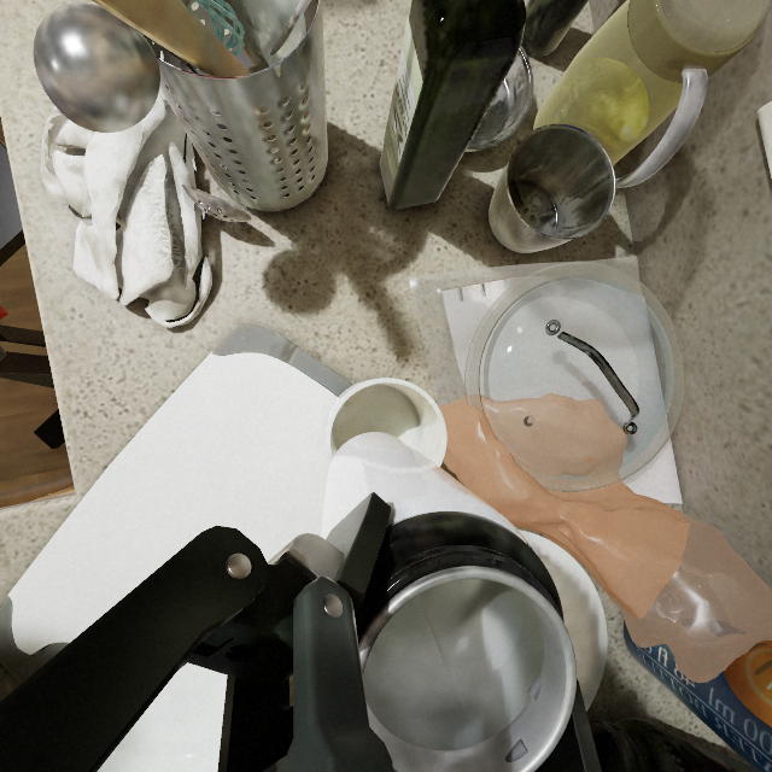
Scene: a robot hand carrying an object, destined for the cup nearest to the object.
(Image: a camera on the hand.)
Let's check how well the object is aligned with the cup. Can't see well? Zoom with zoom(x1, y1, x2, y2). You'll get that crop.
zoom(190, 260, 620, 690)
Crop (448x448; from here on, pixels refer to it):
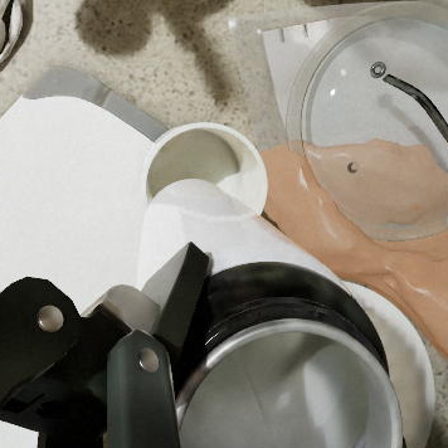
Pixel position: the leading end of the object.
(191, 227)
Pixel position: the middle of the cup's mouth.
(205, 186)
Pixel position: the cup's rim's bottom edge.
(205, 245)
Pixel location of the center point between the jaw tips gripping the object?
(271, 340)
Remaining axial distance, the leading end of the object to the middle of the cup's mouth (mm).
Unclear when looking along the axis: about 0 to 16 mm. A look from the side would settle it.
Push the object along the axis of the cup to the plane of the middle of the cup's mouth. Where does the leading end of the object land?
(191, 226)
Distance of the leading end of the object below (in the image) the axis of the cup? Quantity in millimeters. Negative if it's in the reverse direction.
+28
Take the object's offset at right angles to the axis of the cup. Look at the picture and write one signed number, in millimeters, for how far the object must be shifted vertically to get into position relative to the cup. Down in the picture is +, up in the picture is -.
-28 mm
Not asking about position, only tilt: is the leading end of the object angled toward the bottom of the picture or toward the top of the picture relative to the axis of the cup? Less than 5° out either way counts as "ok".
ok
